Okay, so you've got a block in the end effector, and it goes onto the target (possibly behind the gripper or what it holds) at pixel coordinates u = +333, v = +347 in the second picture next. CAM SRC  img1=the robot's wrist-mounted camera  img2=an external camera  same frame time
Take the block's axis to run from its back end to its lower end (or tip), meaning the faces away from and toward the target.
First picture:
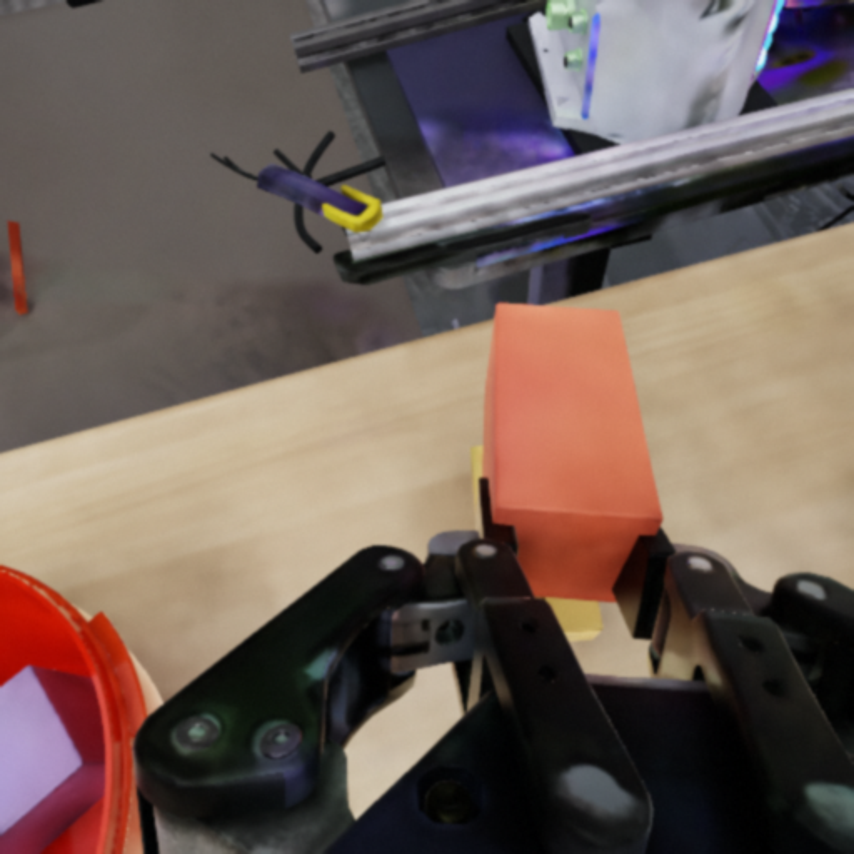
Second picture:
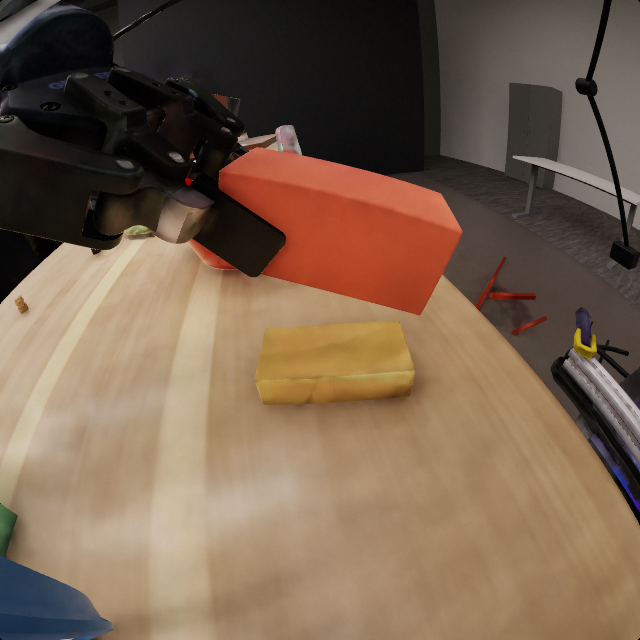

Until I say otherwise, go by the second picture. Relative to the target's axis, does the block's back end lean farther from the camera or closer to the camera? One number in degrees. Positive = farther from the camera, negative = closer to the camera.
-7

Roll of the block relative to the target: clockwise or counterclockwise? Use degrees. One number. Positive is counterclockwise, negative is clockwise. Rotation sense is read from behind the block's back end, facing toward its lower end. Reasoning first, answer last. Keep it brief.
Across its lower end, its midline runs from [233, 242] to [415, 288]
Matched to the target, that would run from [229, 249] to [413, 280]
So it's rolled about 8° clockwise
Answer: -8

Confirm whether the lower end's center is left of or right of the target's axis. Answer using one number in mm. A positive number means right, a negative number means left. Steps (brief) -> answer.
Lower end at [324, 263], target at [333, 347]
Gap along the axis ≈ 45.2 mm
Pushed straight on, it lands at [332, 347]
Its miss has a component of 1.0 px left
Scale that way ≈ 2.07 px/mm
Offset = 1.0 / 2.07 = 0.5 mm
Answer: -0.5

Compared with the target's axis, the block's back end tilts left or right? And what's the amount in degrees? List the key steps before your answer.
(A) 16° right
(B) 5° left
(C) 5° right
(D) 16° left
Lower end at [324, 263]
30 mm back along its center line: [341, 194]
If it were straight, that would be at [318, 190]
The difference has a component of 23.1 px right
At about 2.84 px/mm, that's 23.1 / 2.84 = 8.1 mm
Its back end leans asin(8.1 / 30) = 16° that way, so its lower end points left
Answer: A

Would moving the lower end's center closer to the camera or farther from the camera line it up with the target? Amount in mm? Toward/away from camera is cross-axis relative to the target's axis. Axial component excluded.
0.0 mm

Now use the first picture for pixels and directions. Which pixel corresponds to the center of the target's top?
[531, 530]

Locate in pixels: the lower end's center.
[543, 482]

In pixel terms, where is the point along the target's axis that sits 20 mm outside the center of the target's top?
[536, 511]

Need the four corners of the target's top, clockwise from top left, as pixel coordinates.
[468, 444], [567, 435], [605, 630], [489, 640]

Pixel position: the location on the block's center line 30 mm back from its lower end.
[561, 410]

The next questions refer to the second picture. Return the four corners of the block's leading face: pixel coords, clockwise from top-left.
[248, 223], [411, 264], [419, 317], [215, 266]

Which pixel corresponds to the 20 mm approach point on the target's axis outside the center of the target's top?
[330, 314]

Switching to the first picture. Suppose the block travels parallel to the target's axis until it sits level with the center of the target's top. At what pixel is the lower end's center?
[532, 531]

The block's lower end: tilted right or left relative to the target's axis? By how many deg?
0°
